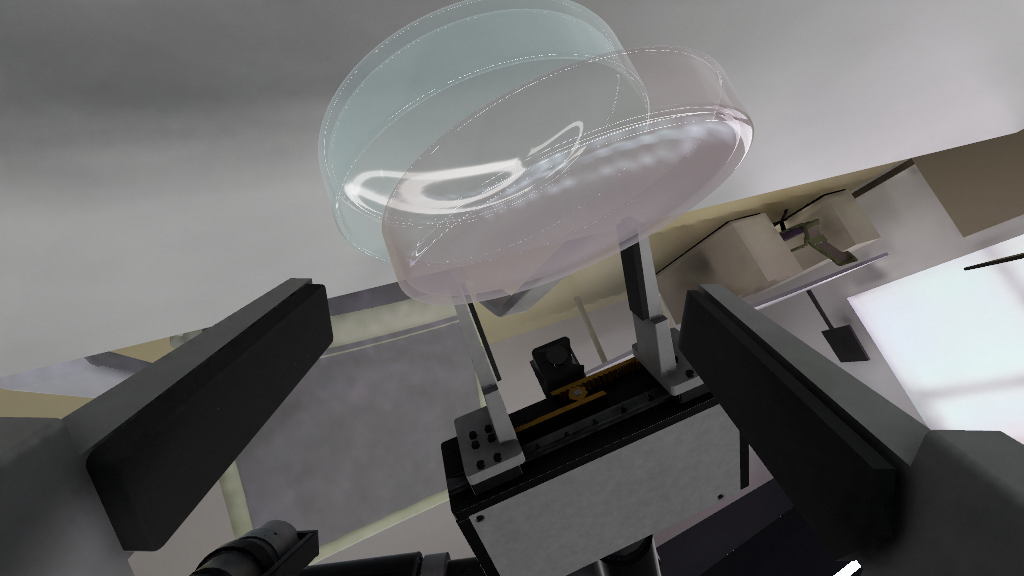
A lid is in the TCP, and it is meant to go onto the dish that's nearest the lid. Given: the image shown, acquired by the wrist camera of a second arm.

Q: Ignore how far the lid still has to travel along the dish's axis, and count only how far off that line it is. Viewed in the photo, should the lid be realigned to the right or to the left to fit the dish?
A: Left
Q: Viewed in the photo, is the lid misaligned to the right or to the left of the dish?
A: Right
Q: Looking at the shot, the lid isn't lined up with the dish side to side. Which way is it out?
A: Right
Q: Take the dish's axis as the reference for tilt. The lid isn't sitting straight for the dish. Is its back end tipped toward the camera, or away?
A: Away
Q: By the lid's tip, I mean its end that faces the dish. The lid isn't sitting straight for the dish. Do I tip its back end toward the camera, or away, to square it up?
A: Toward
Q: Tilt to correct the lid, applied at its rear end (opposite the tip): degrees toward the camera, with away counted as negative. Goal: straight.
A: 3°
